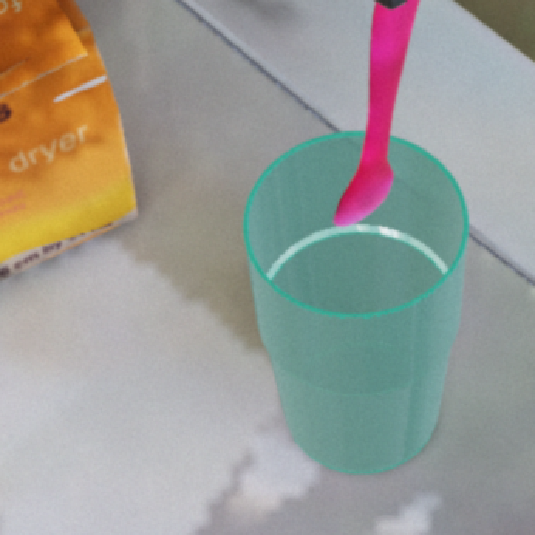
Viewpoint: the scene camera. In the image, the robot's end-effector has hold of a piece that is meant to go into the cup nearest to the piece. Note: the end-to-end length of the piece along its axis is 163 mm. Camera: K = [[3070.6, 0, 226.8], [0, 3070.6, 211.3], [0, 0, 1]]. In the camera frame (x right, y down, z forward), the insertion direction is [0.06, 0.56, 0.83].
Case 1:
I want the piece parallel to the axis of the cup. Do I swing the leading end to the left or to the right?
Right
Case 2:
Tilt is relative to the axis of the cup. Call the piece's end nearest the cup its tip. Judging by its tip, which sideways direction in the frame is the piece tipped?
Left
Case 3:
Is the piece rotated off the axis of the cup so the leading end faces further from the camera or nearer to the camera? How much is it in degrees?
3° further
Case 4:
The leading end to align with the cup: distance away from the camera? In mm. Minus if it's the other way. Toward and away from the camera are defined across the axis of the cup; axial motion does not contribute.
0.0
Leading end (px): (355, 220)
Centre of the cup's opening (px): (355, 222)
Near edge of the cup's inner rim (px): (359, 313)
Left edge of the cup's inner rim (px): (248, 226)
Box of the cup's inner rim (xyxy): [248, 134, 463, 313]
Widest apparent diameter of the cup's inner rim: 216 px
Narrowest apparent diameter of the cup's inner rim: 178 px
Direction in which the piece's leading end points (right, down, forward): [-0.07, 0.52, 0.85]
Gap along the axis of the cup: 1.0 mm
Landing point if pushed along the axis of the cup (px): (355, 222)
